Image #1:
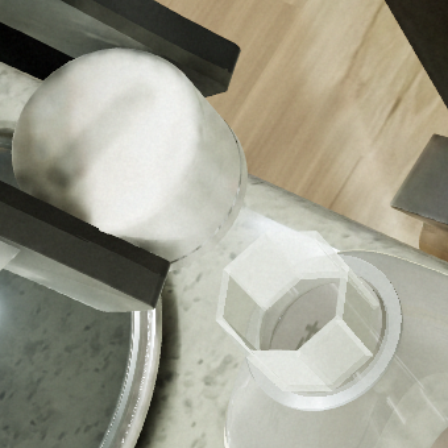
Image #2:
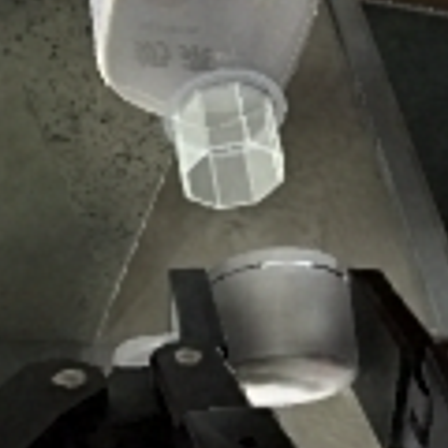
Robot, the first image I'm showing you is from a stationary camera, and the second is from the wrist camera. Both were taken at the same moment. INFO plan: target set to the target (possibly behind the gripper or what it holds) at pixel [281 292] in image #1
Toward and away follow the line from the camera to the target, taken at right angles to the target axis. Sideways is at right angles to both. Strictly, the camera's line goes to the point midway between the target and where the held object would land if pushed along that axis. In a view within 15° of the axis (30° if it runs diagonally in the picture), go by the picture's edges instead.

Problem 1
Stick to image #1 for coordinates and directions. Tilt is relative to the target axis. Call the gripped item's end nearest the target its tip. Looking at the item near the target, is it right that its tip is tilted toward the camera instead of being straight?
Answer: No

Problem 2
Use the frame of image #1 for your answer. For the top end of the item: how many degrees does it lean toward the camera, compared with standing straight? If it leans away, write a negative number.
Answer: +9°

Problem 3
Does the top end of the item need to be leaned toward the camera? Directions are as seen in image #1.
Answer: No

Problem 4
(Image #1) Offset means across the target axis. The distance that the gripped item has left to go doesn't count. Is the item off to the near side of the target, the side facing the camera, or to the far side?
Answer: far

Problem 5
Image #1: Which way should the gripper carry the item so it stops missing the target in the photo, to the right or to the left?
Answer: It should carry it to the right.

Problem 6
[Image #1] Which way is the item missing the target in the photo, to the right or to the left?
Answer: It's missing it to the left.

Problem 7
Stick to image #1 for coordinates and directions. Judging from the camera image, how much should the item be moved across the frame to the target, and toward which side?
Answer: 3 mm toward the right
